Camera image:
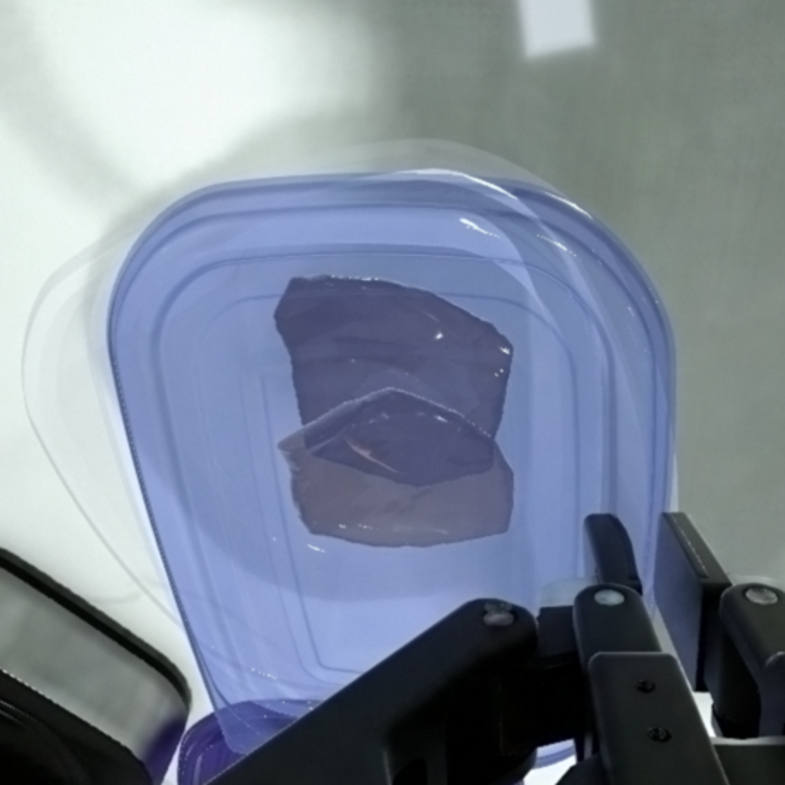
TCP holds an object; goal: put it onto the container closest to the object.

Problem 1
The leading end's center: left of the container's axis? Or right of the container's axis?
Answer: right
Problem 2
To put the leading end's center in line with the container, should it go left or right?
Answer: left
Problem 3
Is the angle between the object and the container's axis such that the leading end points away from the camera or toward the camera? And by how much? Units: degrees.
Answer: away, 1 deg
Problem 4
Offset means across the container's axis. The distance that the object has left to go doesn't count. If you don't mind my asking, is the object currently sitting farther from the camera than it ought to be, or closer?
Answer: closer
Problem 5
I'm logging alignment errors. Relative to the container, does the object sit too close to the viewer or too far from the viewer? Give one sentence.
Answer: It sits too close to the viewer.
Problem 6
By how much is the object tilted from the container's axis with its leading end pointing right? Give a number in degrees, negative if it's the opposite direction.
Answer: 4
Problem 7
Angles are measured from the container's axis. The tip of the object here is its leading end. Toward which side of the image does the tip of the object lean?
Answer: Right
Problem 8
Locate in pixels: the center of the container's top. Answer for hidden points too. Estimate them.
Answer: (363, 525)
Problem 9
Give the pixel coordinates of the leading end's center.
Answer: (401, 536)
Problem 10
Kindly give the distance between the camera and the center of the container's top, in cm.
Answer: 18.6 cm
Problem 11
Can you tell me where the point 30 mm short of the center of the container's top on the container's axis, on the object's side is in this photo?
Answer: (340, 613)
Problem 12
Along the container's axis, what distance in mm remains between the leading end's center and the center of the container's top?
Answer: 8 mm
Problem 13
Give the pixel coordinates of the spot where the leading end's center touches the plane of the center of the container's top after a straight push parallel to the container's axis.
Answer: (405, 514)
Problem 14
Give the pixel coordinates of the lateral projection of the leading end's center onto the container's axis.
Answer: (357, 548)
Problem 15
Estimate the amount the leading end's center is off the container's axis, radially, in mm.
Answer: 11 mm
